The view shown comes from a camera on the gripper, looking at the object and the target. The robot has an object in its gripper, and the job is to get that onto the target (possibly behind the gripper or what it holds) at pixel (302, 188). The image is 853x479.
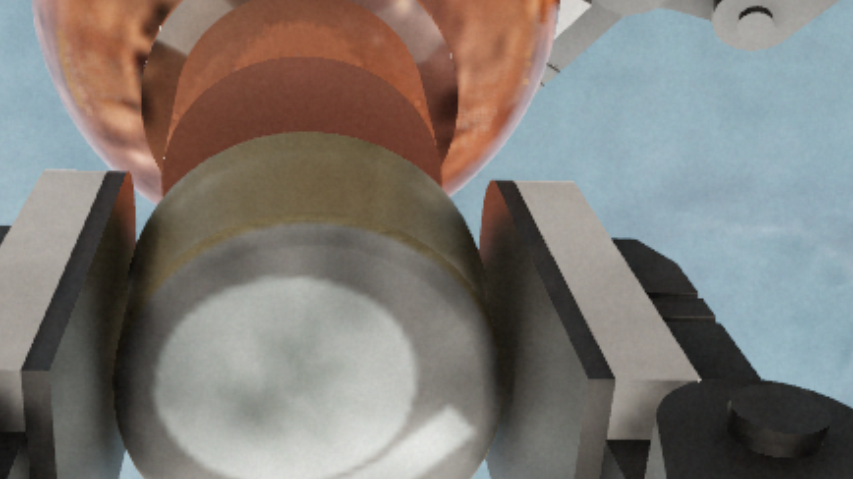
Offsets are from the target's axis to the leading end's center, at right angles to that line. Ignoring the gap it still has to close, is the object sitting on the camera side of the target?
No
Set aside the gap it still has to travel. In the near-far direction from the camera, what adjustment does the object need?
Move it nearer the camera.
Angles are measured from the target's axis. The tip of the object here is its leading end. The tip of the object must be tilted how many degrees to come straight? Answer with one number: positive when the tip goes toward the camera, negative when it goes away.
+7°
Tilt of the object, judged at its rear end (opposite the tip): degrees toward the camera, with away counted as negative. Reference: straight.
7°
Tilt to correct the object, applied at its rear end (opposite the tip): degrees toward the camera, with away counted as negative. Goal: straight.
-7°
